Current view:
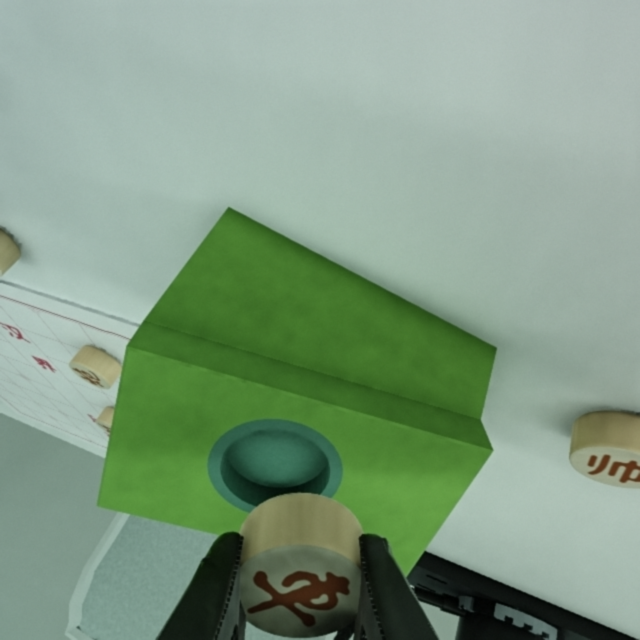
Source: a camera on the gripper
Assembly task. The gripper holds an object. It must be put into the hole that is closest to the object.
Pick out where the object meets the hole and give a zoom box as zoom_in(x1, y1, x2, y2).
zoom_in(120, 300, 460, 640)
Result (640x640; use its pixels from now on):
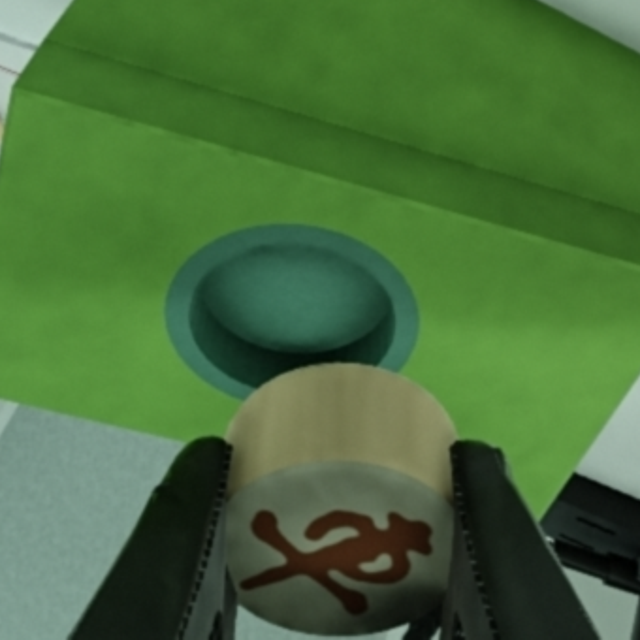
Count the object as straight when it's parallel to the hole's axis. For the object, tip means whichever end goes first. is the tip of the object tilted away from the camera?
yes
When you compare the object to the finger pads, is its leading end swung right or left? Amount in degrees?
1° right
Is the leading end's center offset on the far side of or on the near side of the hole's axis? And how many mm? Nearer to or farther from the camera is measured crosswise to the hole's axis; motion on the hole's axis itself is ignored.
7.5 mm to the near side
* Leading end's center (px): (342, 447)
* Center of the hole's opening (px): (292, 323)
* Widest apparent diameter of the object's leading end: 234 px
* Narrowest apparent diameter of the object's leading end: 169 px
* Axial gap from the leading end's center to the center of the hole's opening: 24.1 mm
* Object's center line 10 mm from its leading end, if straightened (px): (337, 537)
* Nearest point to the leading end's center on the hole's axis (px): (272, 488)
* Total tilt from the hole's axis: 4°
